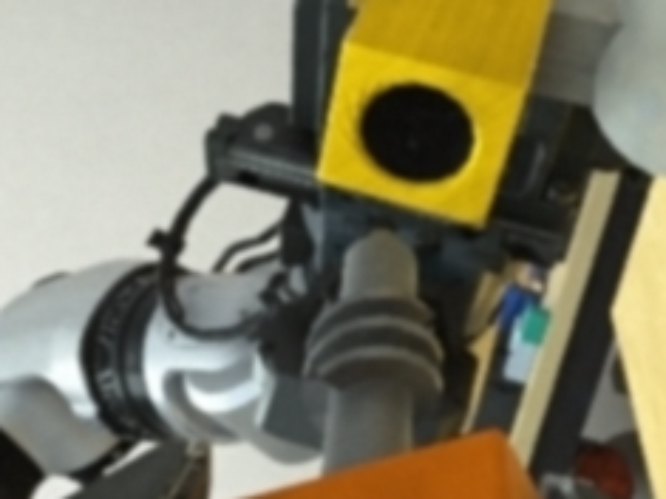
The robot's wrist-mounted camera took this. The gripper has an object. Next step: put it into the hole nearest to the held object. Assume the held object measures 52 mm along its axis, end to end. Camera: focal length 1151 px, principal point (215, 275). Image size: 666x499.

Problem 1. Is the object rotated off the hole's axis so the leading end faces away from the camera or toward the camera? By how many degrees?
Away, 6°
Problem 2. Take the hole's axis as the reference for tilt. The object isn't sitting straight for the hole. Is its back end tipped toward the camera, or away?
Toward
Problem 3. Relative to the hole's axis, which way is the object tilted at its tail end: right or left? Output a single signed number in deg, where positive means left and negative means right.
-8
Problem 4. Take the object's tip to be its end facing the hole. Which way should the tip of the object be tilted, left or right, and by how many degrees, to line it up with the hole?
Right, 8 degrees
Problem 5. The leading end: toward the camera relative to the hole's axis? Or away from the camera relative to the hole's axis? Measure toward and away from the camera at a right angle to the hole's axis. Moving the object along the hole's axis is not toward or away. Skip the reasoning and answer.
Away
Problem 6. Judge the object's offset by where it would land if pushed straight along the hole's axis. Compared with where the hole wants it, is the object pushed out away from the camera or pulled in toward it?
Pushed out
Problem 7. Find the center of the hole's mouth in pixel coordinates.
(414, 136)
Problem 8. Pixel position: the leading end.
(382, 239)
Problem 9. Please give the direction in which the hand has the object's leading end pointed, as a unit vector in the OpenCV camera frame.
[0.16, -0.59, 0.79]
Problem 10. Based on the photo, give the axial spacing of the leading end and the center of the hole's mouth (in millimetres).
15.6 mm
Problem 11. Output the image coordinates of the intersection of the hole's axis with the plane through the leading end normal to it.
(385, 220)
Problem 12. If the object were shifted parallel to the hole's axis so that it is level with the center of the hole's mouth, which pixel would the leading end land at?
(411, 155)
